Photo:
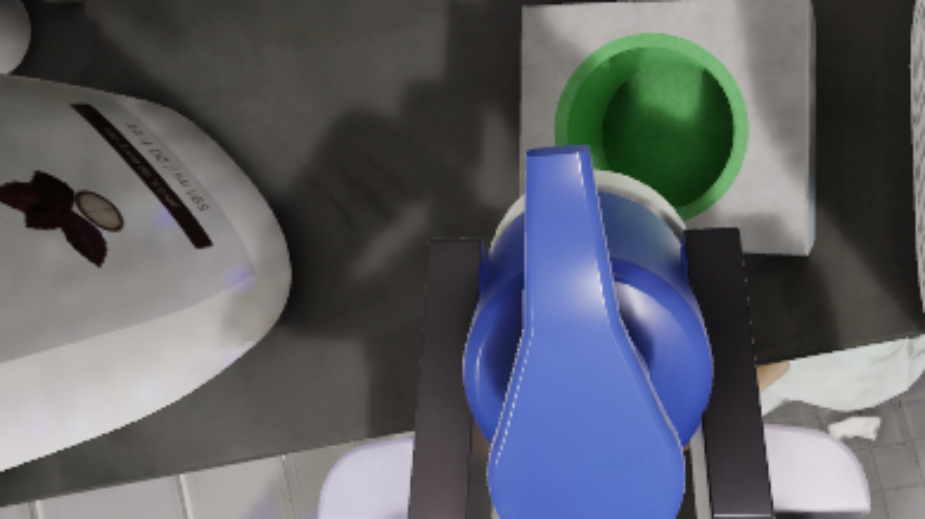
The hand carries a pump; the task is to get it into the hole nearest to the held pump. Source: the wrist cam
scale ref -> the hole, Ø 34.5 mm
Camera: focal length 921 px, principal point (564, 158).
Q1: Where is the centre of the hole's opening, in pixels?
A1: (648, 130)
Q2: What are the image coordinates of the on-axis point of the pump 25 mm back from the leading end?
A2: (592, 328)
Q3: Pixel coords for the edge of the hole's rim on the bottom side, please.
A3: (648, 214)
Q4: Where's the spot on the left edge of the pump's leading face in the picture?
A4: (492, 270)
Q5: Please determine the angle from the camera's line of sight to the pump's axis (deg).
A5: 20
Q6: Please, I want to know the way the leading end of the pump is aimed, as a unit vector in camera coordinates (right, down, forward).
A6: [0.03, -0.24, 0.97]
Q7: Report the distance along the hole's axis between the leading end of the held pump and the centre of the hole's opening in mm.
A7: Can't tell exactly from nearly end-on: probably 32 to 51 mm. A look from the side would settle it.
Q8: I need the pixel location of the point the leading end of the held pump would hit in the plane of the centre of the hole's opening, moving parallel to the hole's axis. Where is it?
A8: (643, 245)
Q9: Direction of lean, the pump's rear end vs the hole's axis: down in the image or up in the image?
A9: down
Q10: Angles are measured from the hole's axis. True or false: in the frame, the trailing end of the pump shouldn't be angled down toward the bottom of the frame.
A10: True
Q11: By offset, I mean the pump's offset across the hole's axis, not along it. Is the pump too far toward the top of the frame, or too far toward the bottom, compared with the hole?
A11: Too far toward the bottom
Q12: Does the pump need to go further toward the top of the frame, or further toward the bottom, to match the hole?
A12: Further toward the top
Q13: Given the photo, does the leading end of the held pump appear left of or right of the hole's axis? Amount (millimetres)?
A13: 1.2 mm left
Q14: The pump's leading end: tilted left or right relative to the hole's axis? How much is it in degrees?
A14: 14° left
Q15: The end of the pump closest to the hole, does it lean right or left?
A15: It leans left.
